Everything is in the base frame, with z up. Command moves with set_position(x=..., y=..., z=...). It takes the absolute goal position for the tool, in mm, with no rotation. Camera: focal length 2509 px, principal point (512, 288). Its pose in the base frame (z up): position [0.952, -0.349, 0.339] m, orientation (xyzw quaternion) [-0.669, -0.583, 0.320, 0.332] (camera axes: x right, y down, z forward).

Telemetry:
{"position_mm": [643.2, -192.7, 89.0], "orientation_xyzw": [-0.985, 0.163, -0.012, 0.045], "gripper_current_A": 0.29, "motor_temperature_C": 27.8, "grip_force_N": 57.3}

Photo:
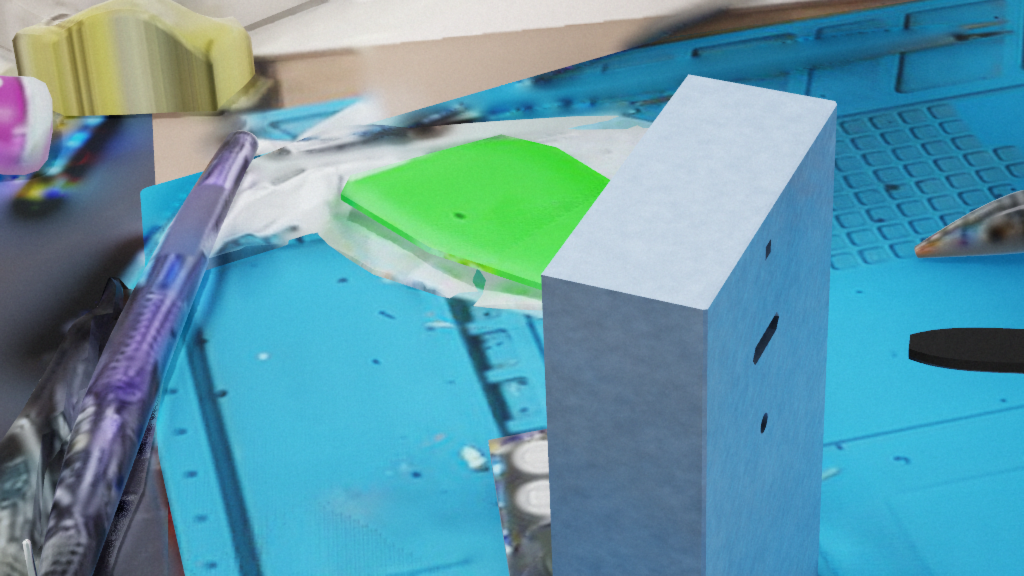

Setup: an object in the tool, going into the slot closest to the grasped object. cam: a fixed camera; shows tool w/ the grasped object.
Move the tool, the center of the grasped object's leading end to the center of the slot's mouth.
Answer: set_position(x=633.9, y=-215.1, z=86.7)

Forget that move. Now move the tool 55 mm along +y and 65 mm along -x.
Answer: set_position(x=578.2, y=-137.7, z=89.0)

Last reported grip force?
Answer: 57.3 N
